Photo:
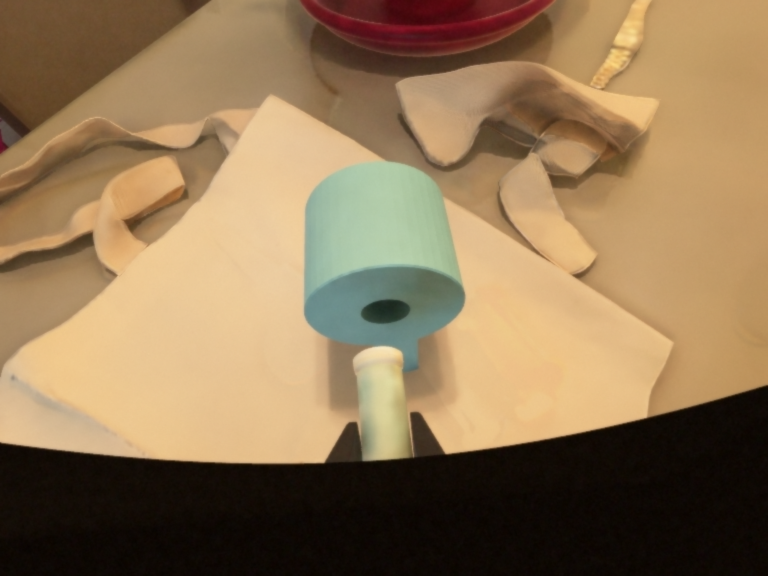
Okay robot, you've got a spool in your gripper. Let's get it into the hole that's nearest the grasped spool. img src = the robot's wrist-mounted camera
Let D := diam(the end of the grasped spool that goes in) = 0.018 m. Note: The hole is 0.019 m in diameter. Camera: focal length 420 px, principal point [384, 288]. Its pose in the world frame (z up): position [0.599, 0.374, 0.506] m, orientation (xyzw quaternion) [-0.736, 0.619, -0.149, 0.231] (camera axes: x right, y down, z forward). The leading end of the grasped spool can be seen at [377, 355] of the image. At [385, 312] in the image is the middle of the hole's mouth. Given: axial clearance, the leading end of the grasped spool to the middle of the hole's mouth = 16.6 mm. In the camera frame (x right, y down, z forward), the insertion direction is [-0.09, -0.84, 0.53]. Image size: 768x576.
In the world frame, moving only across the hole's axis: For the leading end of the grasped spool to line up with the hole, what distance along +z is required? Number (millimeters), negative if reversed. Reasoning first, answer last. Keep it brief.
Move right ≈ 4.6 mm, along [0.28, -0.96, -0.03]
Move farther from the camera ≈ -2.0 mm, along [-0.01, 0.03, -1.00]
z: 4.6 × -0.03 + -2.0 × -1.0 = 1.9 mm
So: 1.9
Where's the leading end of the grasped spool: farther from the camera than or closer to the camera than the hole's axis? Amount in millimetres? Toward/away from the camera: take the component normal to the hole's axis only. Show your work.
Leading end at [377, 355], hole at [385, 312]
Gap along the axis ≈ 16.6 mm
Pushed straight in, it lands at [373, 315]
Its miss has a component of 2.5 px farther from the camera
Scale that way ≈ 1.24 px/mm
Offset = 2.5 / 1.24 = 2.0 mm
So: 2.0 mm farther
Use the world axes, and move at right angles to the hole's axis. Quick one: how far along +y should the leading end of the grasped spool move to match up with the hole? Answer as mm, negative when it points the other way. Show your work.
Move right ≈ 4.6 mm, along [0.28, -0.96, -0.03]
Move farther from the camera ≈ -2.0 mm, along [-0.01, 0.03, -1.00]
y: 4.6 × -0.96 + -2.0 × 0.03 = -4.5 mm
So: -4.5
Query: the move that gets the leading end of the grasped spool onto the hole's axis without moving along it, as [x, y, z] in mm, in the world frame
[1.3, -4.4, 1.9]
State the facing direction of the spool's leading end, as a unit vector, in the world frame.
[0.96, 0.29, -0.01]
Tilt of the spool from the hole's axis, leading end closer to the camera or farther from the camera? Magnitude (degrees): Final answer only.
1° farther
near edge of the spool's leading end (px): [376, 345]
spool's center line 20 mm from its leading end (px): [382, 410]
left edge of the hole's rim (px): [360, 314]
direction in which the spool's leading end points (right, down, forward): [-0.10, -0.84, 0.54]
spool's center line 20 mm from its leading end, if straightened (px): [382, 410]
